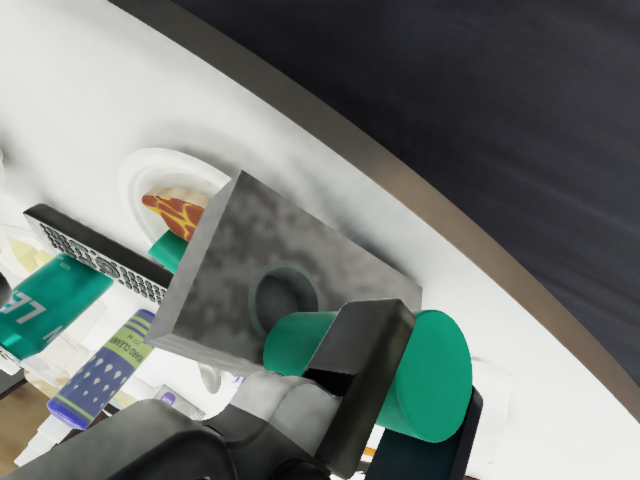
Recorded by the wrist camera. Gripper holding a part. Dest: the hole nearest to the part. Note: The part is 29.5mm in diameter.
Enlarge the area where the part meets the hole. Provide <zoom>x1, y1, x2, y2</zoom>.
<zoom>180, 170, 490, 480</zoom>
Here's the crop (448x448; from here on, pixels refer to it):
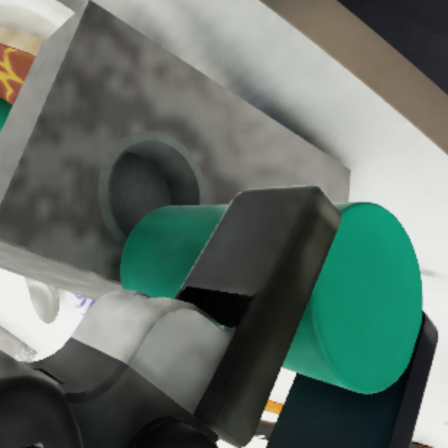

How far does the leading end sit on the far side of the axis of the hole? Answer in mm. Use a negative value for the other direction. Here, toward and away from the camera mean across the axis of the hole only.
-6.3

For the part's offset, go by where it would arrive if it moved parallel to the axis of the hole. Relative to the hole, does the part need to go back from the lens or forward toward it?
Back from the lens, 6.3 mm.

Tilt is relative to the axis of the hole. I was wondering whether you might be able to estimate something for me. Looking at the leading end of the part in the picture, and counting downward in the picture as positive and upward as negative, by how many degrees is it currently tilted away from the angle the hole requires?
-7.3°

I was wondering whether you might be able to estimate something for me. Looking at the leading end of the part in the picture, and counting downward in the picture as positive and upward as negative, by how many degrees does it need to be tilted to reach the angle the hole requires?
+7.3°

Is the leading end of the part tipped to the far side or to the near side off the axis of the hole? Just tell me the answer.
Far side

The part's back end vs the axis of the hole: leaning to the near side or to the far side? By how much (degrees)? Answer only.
Near side, 3.3°

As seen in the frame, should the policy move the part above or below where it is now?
Above

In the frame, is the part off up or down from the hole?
down

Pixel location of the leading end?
(171,264)

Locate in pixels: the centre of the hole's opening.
(156,193)

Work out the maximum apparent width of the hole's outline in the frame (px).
111 px

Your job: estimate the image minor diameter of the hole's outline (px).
90 px

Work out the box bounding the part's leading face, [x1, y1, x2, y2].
[119, 205, 216, 327]

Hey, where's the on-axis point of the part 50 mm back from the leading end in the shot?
(326,287)

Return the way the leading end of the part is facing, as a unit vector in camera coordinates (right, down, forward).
[-0.60, 0.17, 0.78]

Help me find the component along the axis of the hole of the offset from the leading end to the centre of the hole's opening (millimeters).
9.7 mm

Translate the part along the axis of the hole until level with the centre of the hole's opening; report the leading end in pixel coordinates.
(150,267)
